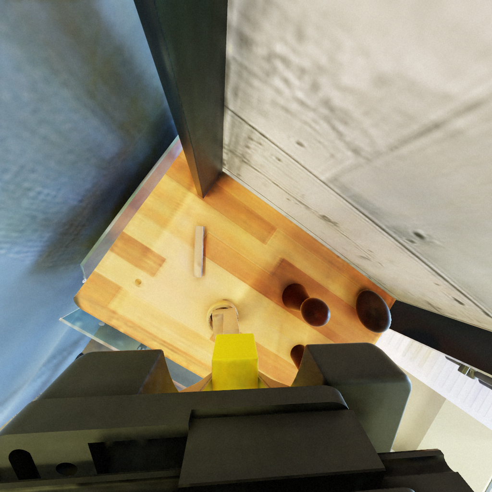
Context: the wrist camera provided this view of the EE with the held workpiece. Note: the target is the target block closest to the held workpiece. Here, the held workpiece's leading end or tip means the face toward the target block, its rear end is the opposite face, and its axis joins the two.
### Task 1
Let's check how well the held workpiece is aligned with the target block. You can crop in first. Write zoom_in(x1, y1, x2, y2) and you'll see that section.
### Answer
zoom_in(170, 300, 320, 450)
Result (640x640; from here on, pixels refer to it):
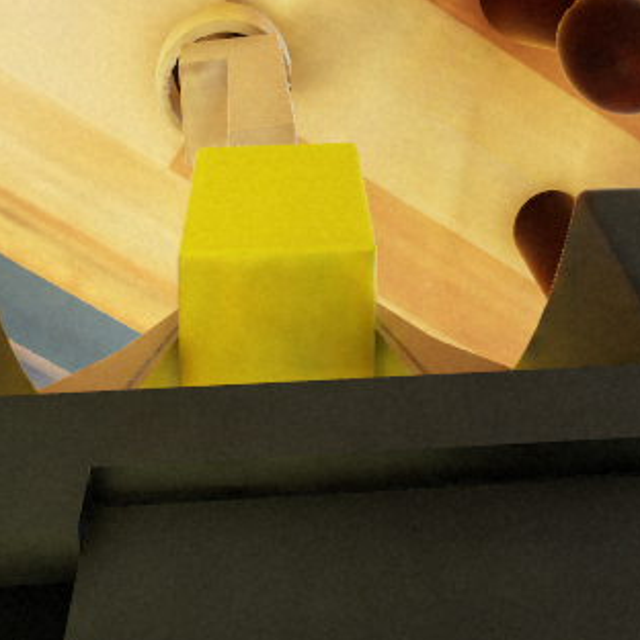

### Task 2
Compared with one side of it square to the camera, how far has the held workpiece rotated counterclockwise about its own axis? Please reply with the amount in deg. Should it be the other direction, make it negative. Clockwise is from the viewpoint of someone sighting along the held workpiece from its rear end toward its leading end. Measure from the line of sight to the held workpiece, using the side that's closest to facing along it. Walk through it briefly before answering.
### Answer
Across its leading end, its midline runs from (197, 301) to (356, 294)
Square to the camera, that would run from (197, 301) to (356, 293)
So it's rolled about 0°
Answer: 0

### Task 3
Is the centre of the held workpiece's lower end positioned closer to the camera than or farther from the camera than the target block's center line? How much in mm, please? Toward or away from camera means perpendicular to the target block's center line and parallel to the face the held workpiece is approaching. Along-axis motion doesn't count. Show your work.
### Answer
Leading end at (277, 297), target block at (265, 189)
Gap along the axis ≈ 35.6 mm
Pushed straight on, it lands at (266, 188)
Its miss has a component of 0.9 px closer to the camera
Scale that way ≈ 4.27 px/mm
Offset = 0.9 / 4.27 = 0.2 mm
Answer: closer, 0.2 mm

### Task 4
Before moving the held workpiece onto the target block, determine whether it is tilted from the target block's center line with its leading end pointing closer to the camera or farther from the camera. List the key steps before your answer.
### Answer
If it were straight, the held workpiece would be seen about 36° from end-on
It's seen about 39° from end-on
Its rear end leans 39 - 36 = 3° farther from the camera, so its leading end points closer to the camera
Answer: closer

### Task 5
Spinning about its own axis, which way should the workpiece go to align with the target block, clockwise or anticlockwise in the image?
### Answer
It should go anticlockwise.

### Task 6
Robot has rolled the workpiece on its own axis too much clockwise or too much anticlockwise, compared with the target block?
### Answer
clockwise

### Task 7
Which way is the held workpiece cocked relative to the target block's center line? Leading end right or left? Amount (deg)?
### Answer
right, 4°

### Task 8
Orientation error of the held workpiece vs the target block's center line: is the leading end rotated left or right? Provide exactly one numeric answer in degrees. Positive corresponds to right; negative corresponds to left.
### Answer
4
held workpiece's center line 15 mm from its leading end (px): (277, 367)
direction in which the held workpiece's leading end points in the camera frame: [-0.06, -0.08, 0.99]
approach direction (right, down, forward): [-0.13, -0.03, 0.99]
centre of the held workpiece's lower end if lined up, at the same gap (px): (276, 299)
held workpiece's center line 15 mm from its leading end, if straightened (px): (283, 362)
